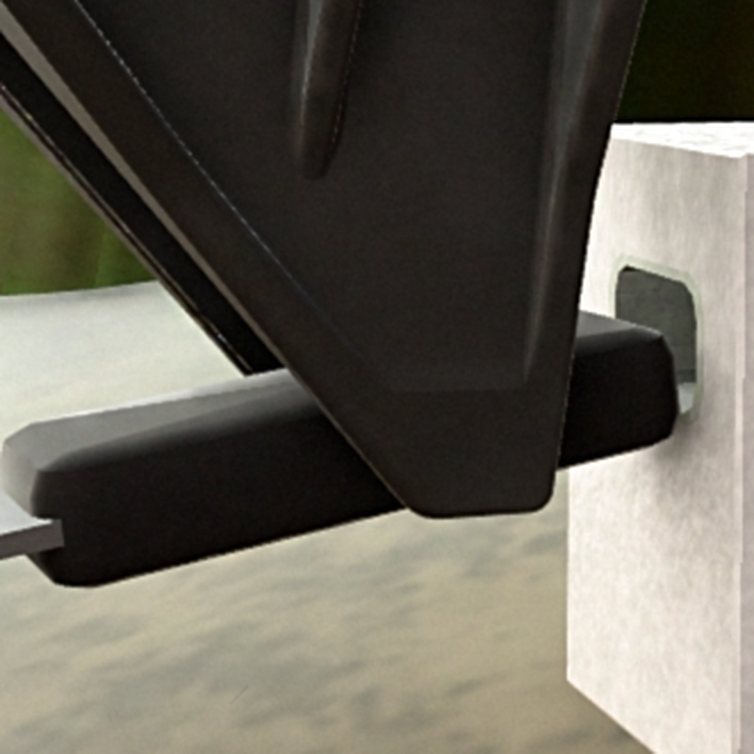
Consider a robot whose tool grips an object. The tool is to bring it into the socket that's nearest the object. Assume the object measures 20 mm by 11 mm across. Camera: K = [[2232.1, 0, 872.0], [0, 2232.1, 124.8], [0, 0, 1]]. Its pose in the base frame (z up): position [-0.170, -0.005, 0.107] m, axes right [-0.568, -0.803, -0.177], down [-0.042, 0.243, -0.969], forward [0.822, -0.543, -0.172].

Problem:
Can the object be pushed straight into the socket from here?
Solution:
Not yet. Tilt the object's rear end 8 degrees up in the image and 4 degrees away from the camera, pivoting on its leading end. Move the object 2.9 mm up in the image and 1.4 mm away from the camera. Then slide it straight in.
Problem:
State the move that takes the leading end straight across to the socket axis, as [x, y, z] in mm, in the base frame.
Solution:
[1.8, -0.8, 2.5]
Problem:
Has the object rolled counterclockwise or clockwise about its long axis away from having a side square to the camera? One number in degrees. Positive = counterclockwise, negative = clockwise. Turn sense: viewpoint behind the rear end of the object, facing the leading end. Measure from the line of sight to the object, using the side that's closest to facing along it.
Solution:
-14
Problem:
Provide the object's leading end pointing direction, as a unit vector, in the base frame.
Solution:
[-0.04, -0.99, -0.10]
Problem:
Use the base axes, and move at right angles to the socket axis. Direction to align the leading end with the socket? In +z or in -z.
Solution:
+z
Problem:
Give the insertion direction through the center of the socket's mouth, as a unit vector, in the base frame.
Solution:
[-0.13, -0.97, -0.23]
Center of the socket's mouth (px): (653,336)
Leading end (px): (642,368)
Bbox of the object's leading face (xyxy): [597, 309, 691, 430]
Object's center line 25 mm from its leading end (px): (386,428)
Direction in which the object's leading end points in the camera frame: [0.84, -0.15, 0.53]
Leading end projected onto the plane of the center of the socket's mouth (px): (660,367)
